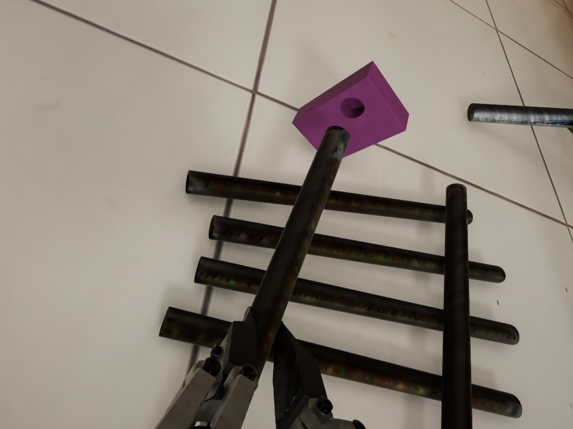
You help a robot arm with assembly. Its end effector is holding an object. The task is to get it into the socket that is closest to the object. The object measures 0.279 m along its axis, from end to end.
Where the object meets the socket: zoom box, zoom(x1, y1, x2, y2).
zoom(260, 80, 400, 220)
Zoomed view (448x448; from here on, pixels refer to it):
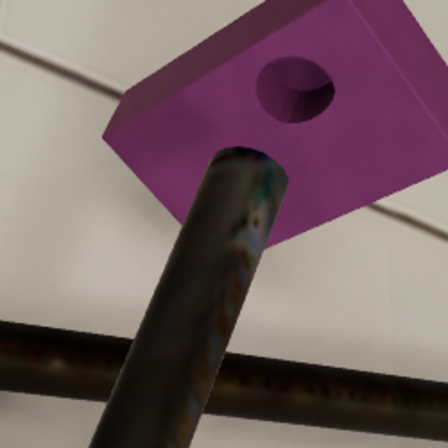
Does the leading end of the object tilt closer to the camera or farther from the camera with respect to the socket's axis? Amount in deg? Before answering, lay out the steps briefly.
If it were straight, the object would be seen about 41° from end-on
It's seen about 49° from end-on
Its rear end leans 49 - 41 = 8° farther from the camera, so its leading end points closer to the camera
Answer: closer, 8 degrees
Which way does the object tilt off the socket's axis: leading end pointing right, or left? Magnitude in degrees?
right, 1 degree
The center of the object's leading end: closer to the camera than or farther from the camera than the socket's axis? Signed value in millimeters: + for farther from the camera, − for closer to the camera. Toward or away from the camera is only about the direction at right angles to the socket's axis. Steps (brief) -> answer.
Leading end at (248, 176), socket at (294, 91)
Gap along the axis ≈ 34.7 mm
Pushed straight in, it lands at (283, 85)
Its miss has a component of 1.2 px closer to the camera
Scale that way ≈ 3.59 px/mm
Offset = 1.2 / 3.59 = 0.3 mm
Answer: -0.3
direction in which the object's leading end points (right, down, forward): [0.36, -0.83, 0.43]
